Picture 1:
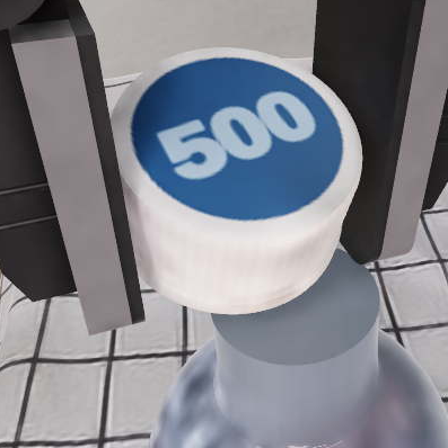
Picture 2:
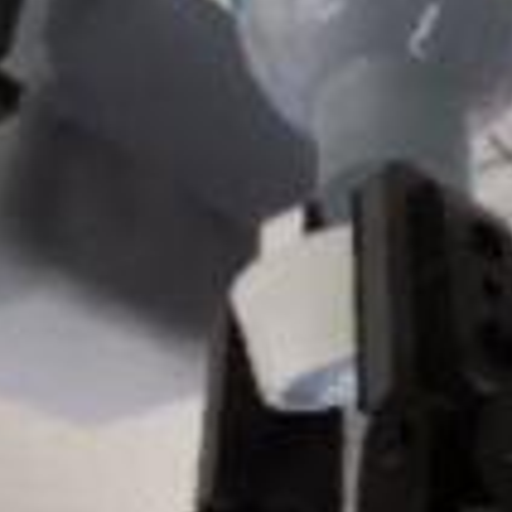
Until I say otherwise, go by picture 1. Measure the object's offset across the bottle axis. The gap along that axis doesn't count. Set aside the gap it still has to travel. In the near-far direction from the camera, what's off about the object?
It's too far from the camera.

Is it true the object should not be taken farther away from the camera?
Yes

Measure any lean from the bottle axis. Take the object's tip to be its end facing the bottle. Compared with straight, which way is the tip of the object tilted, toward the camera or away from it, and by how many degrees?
Away from the camera, 17°

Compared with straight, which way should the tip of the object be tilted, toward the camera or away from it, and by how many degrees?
Toward the camera, 17°

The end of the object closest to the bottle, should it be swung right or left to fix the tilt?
It should be swung right.

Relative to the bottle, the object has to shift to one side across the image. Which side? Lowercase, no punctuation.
right
